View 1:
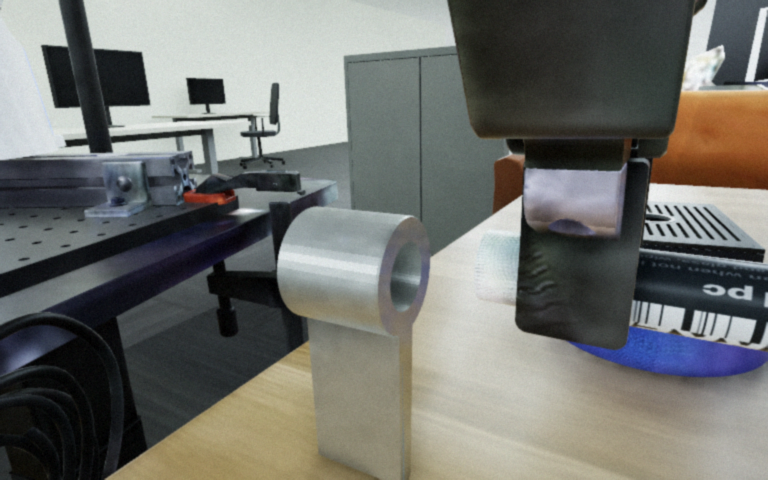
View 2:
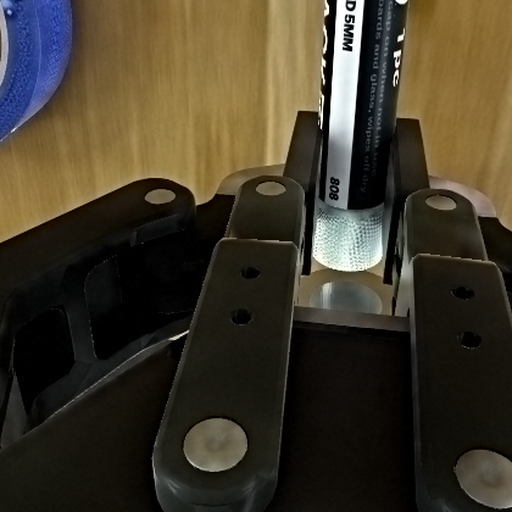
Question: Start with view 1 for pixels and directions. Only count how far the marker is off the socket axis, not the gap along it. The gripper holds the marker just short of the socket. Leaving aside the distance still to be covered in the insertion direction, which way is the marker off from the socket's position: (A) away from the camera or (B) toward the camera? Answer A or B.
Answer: B

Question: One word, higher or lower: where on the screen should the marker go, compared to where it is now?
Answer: lower
